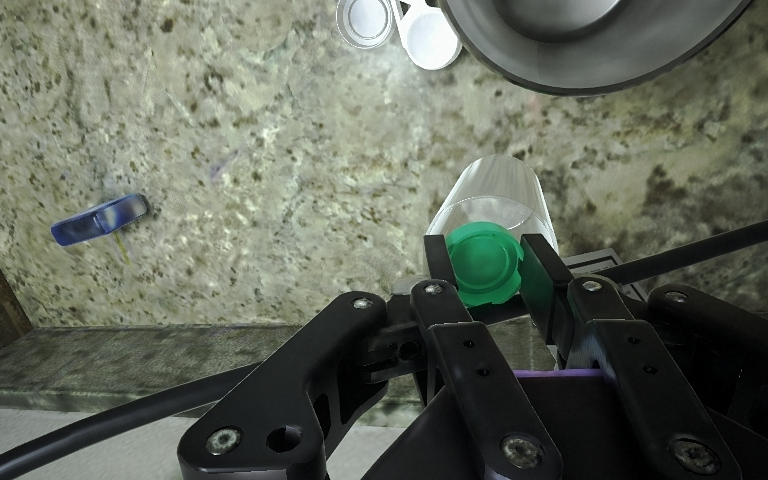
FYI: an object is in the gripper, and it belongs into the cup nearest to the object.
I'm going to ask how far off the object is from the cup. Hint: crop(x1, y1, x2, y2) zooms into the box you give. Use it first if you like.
crop(380, 100, 660, 380)
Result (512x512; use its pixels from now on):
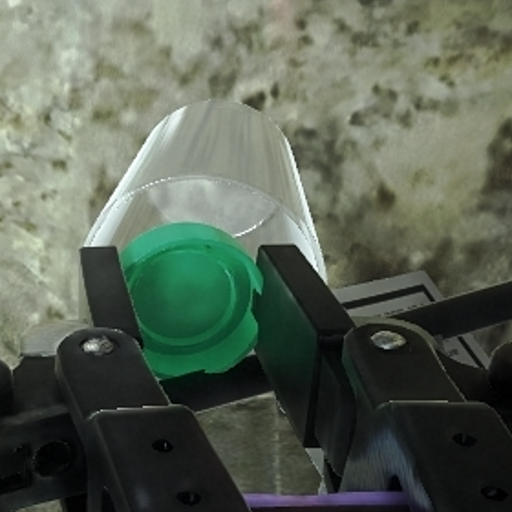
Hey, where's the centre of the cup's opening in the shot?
(197, 289)
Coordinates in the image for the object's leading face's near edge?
(190, 220)
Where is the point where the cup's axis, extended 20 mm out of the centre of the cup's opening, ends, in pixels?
(190, 335)
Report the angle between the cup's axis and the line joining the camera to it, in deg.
27°
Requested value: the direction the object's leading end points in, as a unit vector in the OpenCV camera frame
[0.01, -0.38, 0.92]
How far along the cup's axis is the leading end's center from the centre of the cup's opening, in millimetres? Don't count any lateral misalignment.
16.3 mm
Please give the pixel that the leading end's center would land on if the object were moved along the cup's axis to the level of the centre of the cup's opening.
(186, 257)
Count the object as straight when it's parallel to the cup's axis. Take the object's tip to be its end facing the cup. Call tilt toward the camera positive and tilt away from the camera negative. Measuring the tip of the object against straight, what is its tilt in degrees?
-4°
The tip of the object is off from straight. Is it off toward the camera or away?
away
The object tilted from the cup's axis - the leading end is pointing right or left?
Left
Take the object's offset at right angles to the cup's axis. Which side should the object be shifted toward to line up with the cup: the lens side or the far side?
the far side
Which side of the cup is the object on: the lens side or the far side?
the lens side
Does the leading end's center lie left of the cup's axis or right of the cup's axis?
Left
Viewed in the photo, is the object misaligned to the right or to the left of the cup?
Left
